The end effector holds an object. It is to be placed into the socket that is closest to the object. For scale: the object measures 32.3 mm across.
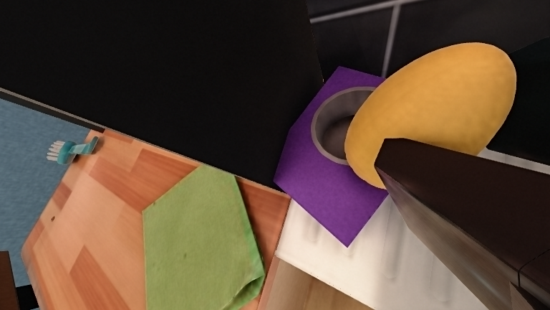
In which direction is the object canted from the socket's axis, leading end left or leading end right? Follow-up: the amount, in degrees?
6° left
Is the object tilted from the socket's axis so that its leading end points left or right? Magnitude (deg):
6° left
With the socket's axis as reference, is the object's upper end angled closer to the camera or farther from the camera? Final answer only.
Closer
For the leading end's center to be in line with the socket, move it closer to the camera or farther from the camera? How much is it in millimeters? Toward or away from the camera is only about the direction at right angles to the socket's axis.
11 mm farther
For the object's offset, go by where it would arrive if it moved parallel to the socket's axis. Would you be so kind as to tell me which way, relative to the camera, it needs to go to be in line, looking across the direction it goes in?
Away from the camera
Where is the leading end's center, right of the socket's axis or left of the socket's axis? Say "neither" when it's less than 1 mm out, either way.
Right
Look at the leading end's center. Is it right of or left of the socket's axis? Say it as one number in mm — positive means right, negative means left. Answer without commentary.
+14
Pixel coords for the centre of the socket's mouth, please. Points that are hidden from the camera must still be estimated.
x=354, y=123
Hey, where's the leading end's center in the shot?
x=390, y=147
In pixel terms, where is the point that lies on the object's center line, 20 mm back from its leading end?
x=413, y=123
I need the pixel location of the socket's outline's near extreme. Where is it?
x=346, y=160
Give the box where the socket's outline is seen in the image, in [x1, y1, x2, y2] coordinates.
[315, 90, 402, 160]
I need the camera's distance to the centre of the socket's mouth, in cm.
8.4 cm
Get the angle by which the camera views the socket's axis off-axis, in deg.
29
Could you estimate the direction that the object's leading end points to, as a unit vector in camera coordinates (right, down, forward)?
[0.33, 0.28, 0.90]
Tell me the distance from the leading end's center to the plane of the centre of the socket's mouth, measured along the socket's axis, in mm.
3
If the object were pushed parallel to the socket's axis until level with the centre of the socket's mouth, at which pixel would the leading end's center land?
x=389, y=150
